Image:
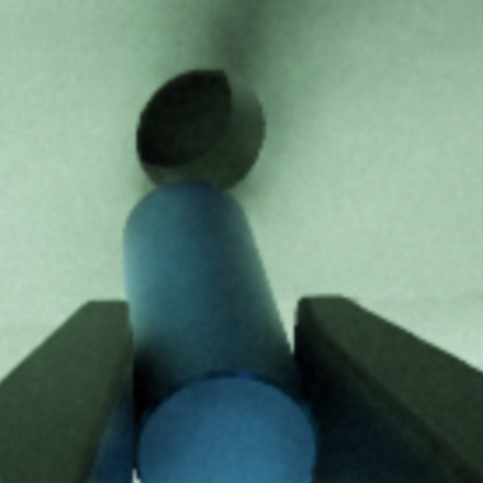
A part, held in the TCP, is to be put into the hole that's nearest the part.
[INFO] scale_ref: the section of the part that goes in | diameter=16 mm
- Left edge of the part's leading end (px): (121, 239)
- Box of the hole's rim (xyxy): [137, 68, 264, 198]
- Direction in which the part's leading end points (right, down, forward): [0.02, -0.44, 0.90]

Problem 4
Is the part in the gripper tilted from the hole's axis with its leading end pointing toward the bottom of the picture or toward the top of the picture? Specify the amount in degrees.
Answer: 0°

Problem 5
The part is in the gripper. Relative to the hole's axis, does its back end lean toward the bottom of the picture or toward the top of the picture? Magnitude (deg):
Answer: 0°
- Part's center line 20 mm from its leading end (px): (198, 307)
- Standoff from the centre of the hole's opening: 8.1 mm

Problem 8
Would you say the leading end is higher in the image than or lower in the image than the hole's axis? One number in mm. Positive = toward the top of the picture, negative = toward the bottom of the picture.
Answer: -10.9

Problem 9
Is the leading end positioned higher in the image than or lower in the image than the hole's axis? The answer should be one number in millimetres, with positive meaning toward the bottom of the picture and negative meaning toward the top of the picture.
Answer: 10.9
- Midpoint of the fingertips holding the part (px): (197, 351)

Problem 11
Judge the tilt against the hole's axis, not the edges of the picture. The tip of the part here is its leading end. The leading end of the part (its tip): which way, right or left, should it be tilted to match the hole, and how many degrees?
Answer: Left, 12°
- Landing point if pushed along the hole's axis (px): (169, 218)
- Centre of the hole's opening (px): (201, 135)
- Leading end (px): (186, 240)
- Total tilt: 12°
